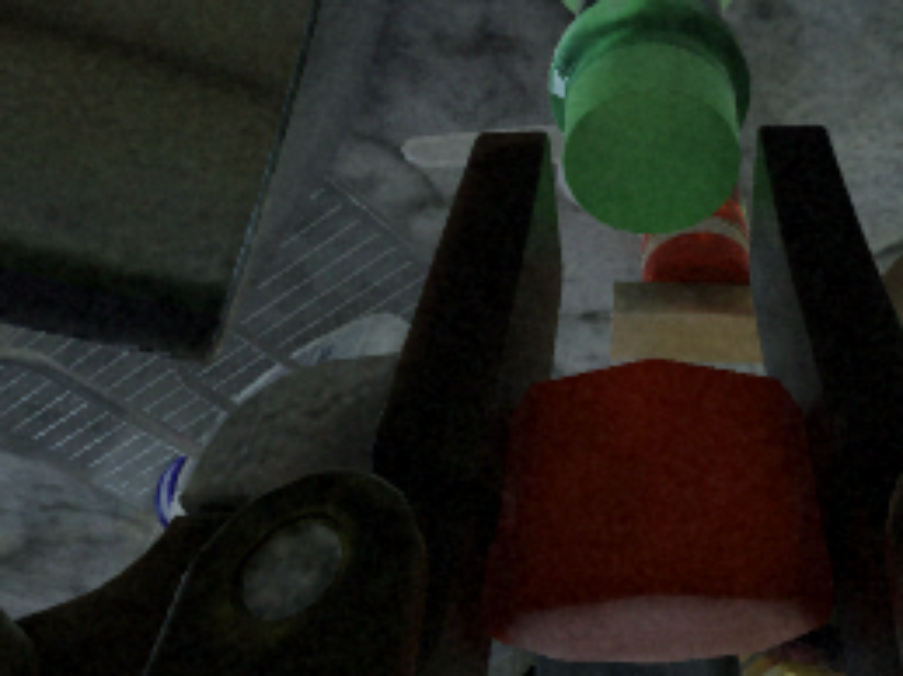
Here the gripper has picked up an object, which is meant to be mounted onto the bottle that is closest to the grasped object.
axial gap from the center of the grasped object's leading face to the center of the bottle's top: 38 mm
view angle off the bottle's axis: 35.6 deg
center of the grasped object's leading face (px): [657, 429]
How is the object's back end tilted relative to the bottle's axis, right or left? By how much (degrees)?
0.6 deg left
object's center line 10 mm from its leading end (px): [659, 574]
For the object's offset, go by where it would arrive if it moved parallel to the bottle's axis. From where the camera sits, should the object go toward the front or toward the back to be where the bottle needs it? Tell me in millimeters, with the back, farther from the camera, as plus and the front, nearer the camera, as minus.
+2 mm
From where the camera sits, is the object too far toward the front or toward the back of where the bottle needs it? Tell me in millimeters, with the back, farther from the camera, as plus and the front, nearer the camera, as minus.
-2 mm
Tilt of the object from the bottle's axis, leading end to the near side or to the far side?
near side
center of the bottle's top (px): [652, 166]
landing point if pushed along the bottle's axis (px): [650, 156]
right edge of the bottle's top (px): [742, 163]
